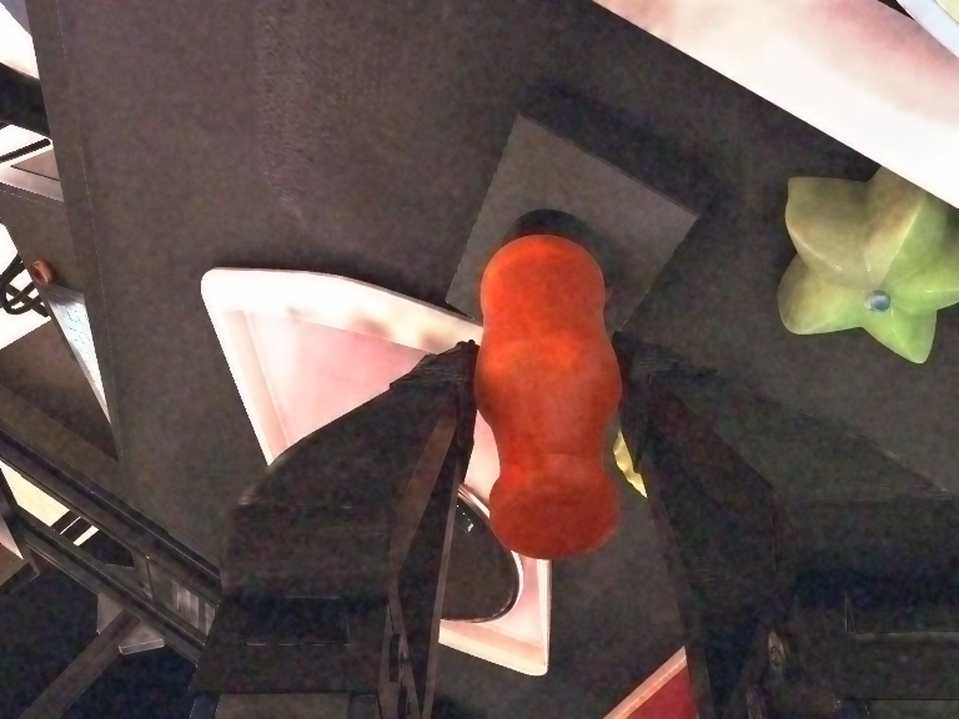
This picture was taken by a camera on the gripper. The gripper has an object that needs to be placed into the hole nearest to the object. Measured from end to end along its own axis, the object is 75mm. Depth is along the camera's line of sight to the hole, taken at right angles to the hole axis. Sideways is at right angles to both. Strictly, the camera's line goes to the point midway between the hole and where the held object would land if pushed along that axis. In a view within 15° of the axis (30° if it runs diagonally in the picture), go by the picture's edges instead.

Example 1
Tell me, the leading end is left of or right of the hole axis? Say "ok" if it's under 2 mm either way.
ok

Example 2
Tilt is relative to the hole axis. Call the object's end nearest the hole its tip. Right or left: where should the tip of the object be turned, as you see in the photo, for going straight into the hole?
right

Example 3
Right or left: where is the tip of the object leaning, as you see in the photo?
left

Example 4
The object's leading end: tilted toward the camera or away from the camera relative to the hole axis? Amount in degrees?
away, 13.1°

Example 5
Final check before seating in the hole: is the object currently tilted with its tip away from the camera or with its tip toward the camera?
It is tilted with its tip 13.1° away from the camera.
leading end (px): [542, 284]
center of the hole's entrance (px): [556, 265]
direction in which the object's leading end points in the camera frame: [0.04, -0.61, 0.79]
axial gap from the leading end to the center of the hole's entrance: 9 mm
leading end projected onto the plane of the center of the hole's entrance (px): [555, 267]
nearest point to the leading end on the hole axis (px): [543, 283]
